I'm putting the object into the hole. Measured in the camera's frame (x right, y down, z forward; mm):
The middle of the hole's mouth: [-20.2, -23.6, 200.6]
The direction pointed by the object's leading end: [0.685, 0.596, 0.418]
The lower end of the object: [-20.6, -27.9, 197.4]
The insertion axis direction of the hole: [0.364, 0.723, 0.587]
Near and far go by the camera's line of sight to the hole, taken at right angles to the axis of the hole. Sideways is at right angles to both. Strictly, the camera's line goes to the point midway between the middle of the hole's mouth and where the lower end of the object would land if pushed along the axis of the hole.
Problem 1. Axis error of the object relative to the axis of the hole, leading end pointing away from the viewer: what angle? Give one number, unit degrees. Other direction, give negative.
-10
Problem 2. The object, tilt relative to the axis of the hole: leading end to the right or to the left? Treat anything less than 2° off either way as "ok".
right
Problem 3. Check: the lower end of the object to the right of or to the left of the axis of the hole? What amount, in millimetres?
right, 1.6 mm
